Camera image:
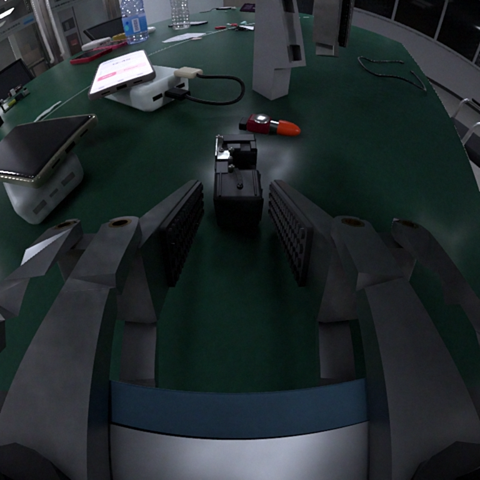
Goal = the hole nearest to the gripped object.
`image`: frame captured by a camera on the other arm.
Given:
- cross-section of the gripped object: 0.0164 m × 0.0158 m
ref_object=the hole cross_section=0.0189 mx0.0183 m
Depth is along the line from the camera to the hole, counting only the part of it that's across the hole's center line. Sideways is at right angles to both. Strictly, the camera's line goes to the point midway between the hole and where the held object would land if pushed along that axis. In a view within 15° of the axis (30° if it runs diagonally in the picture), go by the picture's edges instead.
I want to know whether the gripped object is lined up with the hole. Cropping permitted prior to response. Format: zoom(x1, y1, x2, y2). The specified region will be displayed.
zoom(250, 0, 350, 100)
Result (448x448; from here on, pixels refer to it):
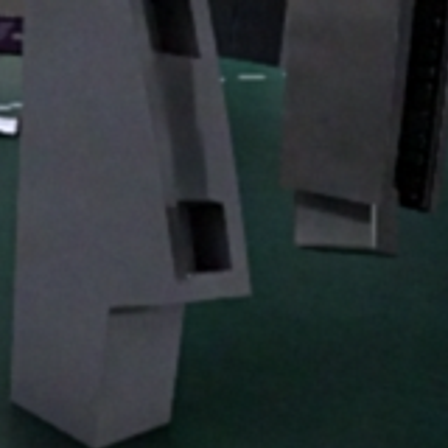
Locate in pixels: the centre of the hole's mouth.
(205, 236)
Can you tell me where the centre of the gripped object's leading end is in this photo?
(309, 215)
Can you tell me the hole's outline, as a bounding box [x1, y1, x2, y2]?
[176, 199, 232, 275]
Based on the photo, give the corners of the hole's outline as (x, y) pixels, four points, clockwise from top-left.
(176, 199), (223, 200), (232, 272), (186, 275)
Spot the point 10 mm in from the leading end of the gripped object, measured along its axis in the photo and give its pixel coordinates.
(354, 217)
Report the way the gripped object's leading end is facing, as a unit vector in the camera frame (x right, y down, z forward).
[-0.74, -0.40, 0.54]
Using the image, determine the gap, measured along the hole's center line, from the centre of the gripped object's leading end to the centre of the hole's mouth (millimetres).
30
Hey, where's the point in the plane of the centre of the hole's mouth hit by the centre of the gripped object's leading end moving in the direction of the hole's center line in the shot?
(190, 222)
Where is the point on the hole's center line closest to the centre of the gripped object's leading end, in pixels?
(322, 232)
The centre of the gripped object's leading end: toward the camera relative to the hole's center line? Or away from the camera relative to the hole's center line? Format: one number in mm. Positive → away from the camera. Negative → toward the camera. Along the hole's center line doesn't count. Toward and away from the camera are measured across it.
-5
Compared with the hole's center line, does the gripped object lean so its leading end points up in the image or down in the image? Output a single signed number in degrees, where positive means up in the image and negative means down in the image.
3
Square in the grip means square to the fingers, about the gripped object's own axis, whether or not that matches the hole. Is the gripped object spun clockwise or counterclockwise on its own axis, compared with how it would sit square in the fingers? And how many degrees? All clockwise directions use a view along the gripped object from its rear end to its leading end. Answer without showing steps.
5° clockwise
